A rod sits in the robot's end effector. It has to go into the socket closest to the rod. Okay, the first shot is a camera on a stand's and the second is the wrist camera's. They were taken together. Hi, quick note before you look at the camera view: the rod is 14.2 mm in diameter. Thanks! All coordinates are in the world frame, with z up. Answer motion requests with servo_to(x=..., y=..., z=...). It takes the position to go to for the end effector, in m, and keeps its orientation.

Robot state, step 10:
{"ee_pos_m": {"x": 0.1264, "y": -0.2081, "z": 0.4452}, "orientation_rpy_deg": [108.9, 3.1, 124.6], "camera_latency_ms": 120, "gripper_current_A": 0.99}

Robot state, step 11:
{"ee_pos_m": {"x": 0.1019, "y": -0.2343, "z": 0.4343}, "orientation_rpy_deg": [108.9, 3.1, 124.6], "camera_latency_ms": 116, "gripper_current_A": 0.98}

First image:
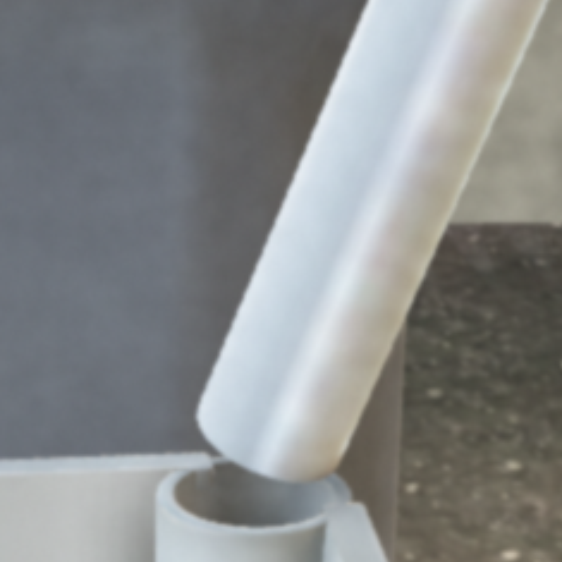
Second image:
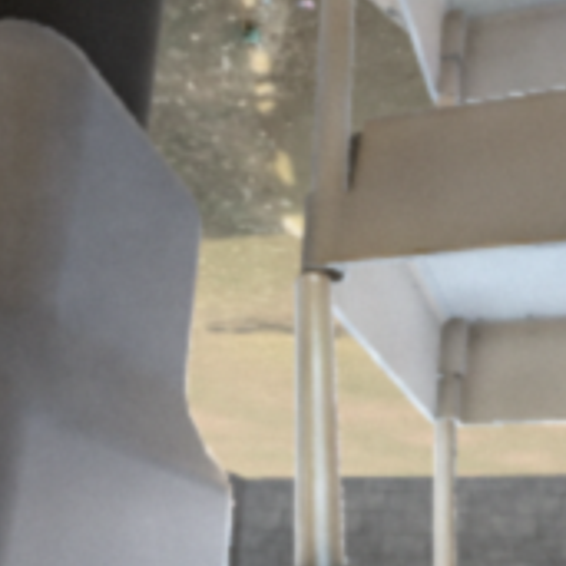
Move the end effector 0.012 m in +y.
servo_to(x=0.1019, y=-0.2223, z=0.4343)
